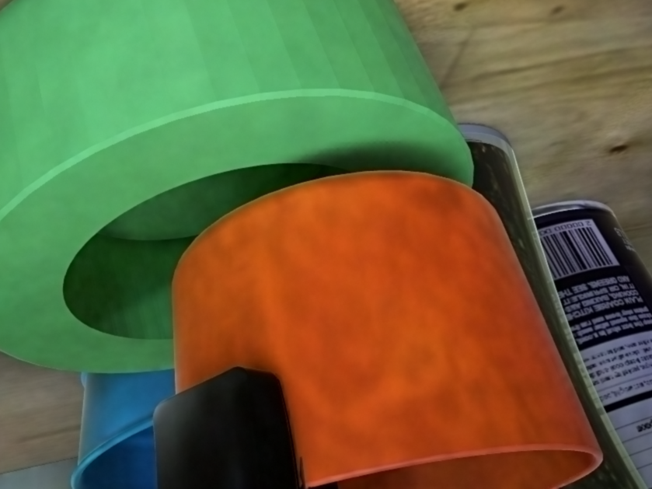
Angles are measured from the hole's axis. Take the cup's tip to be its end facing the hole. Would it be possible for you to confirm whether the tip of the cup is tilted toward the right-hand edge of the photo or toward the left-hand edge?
It is tilted toward the right-hand edge.
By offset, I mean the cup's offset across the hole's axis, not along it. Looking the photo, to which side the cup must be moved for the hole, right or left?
Left
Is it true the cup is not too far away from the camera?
Yes
